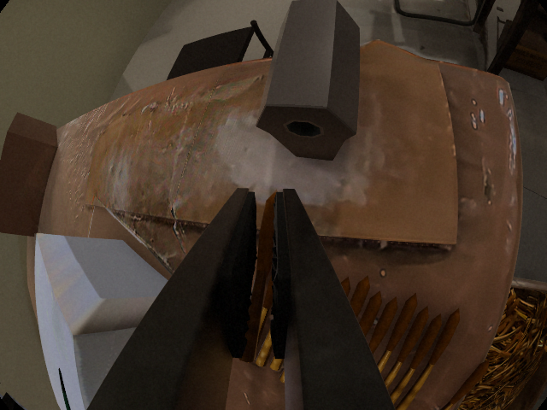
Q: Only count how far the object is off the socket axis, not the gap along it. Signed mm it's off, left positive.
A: 5.9 mm
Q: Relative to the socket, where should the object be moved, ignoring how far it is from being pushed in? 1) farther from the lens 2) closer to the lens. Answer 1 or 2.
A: 2
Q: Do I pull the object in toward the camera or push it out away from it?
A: Pull it in toward the camera, 8.3 mm.
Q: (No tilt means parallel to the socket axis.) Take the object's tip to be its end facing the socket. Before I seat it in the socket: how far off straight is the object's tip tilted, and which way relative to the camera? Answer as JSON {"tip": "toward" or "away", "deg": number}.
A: {"tip": "away", "deg": 4}
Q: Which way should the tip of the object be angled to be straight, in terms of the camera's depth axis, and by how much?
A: Toward the camera, 4°
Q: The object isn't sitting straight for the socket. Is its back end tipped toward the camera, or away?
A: Toward
